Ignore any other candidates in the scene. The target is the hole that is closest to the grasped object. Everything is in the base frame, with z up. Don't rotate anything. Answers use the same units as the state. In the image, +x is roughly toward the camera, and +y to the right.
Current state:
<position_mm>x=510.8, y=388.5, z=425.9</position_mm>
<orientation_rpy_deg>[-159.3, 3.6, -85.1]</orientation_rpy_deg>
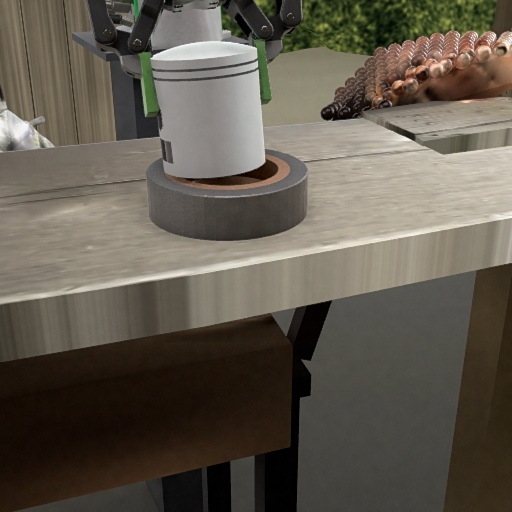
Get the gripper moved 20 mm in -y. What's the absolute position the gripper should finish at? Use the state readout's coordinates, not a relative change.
x=510.8, y=368.5, z=425.9
